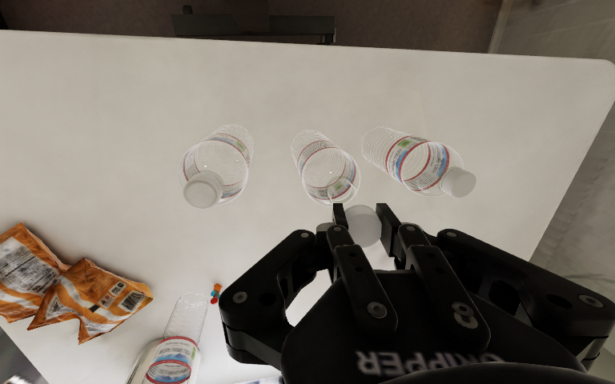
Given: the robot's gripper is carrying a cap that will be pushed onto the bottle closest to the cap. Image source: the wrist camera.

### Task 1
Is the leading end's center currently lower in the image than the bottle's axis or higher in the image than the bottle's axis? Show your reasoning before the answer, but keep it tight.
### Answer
Leading end at [358, 221], bottle at [340, 190]
Gap along the axis ≈ 53.9 mm
Pushed straight on, it lands at [337, 192]
Its miss has a component of 1.8 px down in the image
Scale that way ≈ 0.95 px/mm
Offset = 1.8 / 0.95 = 1.9 mm
So: Lower
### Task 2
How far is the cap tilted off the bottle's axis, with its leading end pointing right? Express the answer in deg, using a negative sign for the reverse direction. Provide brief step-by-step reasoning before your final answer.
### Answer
Leading end at [358, 221]
10 mm back along its center line: [361, 228]
If it were straight, that would be at [363, 229]
The difference has a component of 2.7 px left
At about 1.35 px/mm, that's 2.7 / 1.35 = 2.0 mm
Its rear end leans asin(2.0 / 10) = 12° that way, so its leading end points right
So: 12
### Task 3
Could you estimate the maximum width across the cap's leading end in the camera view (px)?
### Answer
39 px
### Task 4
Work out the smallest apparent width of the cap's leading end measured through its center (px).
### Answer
33 px
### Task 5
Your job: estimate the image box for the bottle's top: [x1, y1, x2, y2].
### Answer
[325, 176, 354, 204]
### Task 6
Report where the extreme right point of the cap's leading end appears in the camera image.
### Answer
[377, 221]
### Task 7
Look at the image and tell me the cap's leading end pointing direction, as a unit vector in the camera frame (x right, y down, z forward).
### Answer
[0.04, -0.33, 0.94]
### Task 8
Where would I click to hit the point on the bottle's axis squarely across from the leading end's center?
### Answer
[361, 219]
